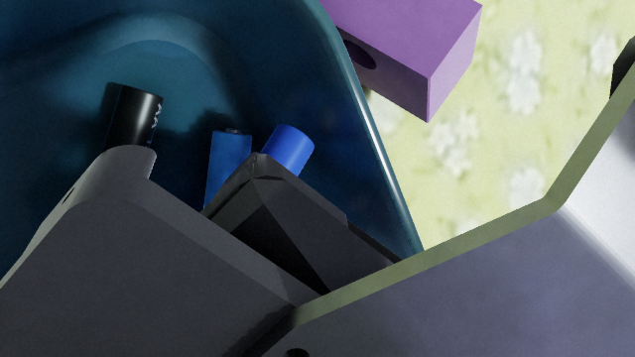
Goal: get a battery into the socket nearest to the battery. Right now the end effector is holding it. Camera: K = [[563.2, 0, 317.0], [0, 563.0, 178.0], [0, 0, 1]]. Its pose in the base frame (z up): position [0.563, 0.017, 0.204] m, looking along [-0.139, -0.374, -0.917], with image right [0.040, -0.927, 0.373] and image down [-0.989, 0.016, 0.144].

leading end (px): (298, 132)
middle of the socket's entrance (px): (357, 54)
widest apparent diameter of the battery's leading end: 40 px
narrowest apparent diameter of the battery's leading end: 14 px
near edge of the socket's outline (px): (362, 48)
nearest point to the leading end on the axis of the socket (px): (298, 134)
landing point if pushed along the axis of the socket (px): (358, 52)
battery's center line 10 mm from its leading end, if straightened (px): (279, 157)
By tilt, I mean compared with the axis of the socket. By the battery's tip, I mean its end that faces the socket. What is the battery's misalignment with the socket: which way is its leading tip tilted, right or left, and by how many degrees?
Left, 5 degrees
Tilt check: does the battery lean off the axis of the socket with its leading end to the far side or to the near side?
far side
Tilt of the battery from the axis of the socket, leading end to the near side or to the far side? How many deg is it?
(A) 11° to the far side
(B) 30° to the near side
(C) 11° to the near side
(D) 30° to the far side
A
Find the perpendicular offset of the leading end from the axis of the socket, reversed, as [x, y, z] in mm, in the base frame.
[-0.6, -0.8, -1.9]
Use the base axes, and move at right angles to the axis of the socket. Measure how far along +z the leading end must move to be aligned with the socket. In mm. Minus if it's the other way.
-1.9
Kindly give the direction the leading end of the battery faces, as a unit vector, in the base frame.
[0.79, -0.57, -0.21]
